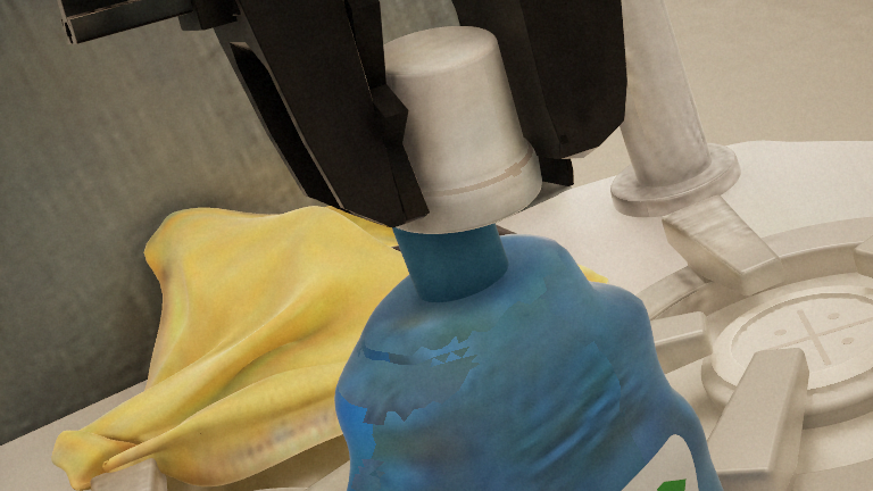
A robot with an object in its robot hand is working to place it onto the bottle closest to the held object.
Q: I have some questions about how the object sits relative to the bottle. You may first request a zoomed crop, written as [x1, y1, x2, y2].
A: [300, 0, 670, 370]
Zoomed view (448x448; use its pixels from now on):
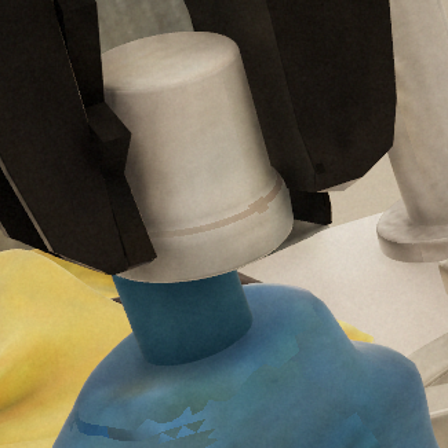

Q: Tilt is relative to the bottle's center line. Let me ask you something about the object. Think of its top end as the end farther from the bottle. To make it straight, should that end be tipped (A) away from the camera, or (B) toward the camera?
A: A

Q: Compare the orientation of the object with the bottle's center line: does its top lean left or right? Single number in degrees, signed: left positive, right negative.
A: -8

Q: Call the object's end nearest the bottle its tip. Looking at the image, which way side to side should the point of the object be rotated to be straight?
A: Right

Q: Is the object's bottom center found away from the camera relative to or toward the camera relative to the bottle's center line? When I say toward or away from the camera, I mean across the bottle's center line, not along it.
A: toward

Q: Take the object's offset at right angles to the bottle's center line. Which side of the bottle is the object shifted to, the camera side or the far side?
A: The camera side, 7.6 mm.

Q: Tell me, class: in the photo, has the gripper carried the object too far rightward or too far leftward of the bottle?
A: It has carried it too far rightward.

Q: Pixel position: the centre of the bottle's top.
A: (166, 253)

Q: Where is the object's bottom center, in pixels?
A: (194, 238)

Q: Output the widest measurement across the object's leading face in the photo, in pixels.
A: 200

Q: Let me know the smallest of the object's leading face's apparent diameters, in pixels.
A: 82

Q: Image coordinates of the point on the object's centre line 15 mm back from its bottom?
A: (173, 127)

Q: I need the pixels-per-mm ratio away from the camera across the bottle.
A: 2.8

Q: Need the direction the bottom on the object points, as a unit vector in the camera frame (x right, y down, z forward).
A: [0.18, 0.88, 0.43]

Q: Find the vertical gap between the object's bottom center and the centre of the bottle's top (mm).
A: 3.5

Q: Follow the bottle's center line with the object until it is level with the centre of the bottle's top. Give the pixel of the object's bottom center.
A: (203, 263)
